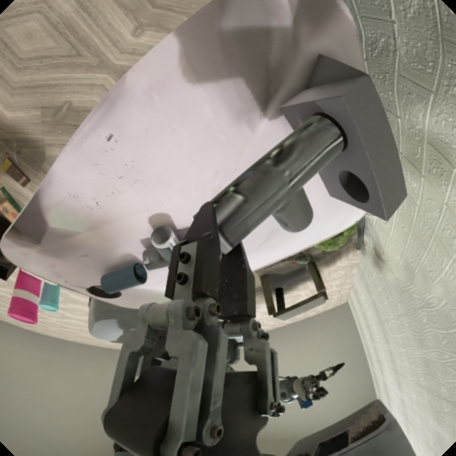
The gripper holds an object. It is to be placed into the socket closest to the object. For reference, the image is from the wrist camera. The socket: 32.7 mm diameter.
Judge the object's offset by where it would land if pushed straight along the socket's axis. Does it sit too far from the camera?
Yes.
